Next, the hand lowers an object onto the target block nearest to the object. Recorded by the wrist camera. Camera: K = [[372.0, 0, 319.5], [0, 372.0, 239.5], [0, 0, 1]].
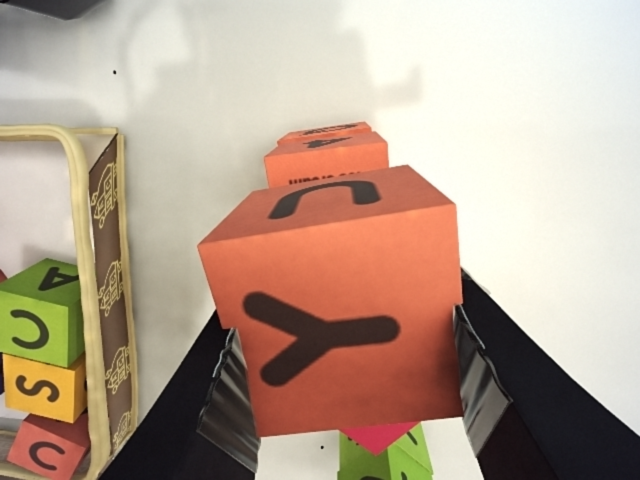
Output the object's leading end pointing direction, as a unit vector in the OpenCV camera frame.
[0.05, -0.34, 0.94]
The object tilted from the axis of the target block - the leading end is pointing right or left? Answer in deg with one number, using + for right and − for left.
0
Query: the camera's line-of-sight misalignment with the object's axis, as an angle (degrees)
21
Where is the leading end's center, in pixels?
[341, 250]
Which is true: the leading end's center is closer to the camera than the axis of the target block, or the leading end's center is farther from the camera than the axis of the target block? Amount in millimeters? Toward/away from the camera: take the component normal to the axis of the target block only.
4 mm farther
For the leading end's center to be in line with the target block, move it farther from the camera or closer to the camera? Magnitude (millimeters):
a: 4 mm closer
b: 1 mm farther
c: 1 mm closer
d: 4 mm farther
a
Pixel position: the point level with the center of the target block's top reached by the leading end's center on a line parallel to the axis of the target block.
[340, 218]
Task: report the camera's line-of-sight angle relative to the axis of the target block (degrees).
16
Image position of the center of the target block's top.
[331, 209]
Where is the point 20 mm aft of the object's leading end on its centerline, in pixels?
[341, 276]
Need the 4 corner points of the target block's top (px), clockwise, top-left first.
[262, 156], [388, 140], [395, 258], [282, 269]
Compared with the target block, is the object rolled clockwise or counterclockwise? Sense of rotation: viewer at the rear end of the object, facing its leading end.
counterclockwise
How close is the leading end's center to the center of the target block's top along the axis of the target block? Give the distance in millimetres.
35 mm
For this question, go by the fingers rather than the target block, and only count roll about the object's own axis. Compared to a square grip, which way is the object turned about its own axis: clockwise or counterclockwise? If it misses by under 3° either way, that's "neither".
neither
